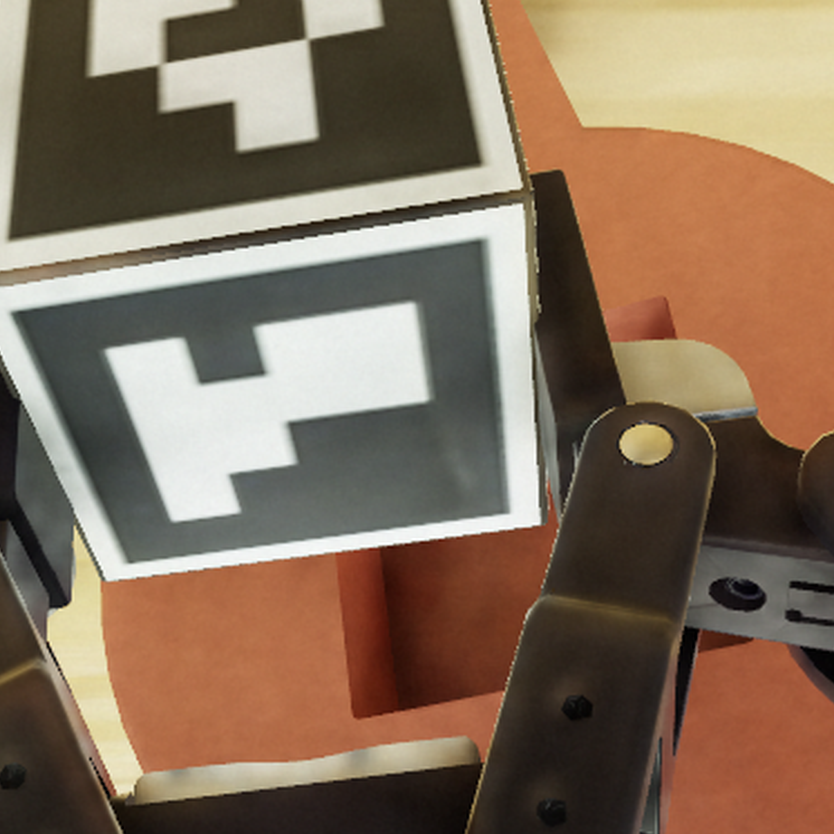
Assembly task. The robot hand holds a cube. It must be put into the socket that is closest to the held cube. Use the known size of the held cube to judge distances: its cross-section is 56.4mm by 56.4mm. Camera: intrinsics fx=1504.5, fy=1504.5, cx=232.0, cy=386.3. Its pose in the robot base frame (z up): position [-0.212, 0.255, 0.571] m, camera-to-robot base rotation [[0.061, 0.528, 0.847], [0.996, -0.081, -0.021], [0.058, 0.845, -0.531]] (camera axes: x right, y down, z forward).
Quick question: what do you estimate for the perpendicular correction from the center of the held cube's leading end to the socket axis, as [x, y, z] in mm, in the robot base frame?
[-6.0, 16.9, 3.4]
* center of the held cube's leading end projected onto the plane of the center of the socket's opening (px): [399, 508]
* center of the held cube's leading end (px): [307, 383]
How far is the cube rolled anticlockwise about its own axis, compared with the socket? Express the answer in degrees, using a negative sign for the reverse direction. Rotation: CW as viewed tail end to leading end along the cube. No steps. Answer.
1
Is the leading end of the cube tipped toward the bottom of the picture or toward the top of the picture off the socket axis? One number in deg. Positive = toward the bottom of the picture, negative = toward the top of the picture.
8
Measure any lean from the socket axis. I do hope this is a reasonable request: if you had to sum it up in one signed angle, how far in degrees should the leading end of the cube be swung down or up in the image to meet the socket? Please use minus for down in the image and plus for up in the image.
+8°
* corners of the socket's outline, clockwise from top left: [318, 387], [665, 294], [755, 641], [352, 720]
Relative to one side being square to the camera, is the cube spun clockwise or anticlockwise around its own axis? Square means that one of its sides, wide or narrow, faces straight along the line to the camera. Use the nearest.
clockwise
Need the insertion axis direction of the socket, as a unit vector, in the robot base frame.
[0.94, 0.33, 0.00]
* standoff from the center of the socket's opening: 42 mm
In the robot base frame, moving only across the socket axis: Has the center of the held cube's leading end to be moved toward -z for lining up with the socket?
no
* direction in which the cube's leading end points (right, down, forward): [0.19, 0.62, 0.76]
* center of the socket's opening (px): [513, 501]
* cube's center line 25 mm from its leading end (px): [277, 256]
